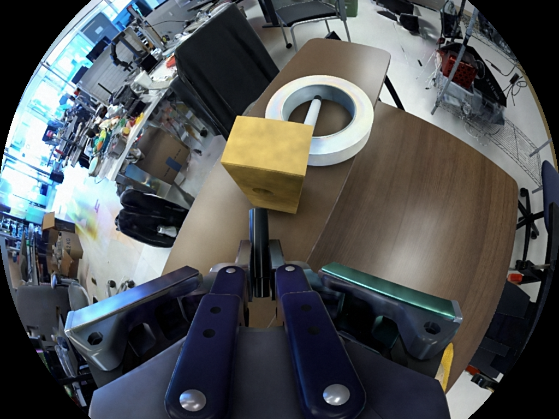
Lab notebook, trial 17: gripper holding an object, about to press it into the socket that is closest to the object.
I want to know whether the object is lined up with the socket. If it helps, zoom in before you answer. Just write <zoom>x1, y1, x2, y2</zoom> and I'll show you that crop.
<zoom>200, 170, 320, 290</zoom>
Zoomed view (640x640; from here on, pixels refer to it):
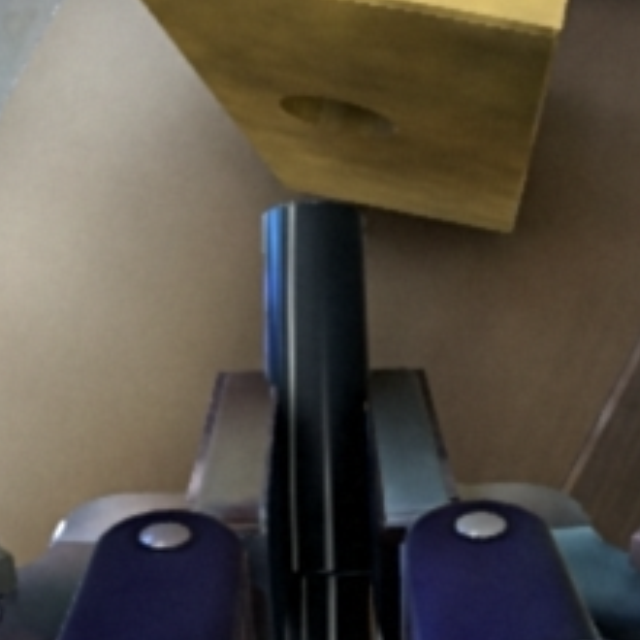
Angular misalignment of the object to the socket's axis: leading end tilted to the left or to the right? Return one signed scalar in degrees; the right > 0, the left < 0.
-14
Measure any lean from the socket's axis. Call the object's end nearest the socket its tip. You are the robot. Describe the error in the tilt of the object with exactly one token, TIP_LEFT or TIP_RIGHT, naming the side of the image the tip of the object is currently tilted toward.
TIP_LEFT
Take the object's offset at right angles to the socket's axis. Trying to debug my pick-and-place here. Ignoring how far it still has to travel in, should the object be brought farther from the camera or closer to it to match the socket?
Farther
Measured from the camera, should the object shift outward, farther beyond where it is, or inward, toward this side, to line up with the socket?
Outward
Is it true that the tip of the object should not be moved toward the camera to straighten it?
No
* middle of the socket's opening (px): [337, 116]
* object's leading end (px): [313, 216]
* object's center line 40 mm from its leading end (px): [325, 555]
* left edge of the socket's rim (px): [278, 102]
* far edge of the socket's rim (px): [334, 130]
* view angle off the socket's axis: 75 deg
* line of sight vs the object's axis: 72 deg
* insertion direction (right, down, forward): [0.21, -0.96, 0.18]
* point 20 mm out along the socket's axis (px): [301, 272]
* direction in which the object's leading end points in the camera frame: [-0.05, -0.95, 0.32]
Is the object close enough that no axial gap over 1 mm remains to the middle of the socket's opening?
no
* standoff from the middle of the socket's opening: 13.2 mm
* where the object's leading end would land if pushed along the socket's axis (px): [338, 111]
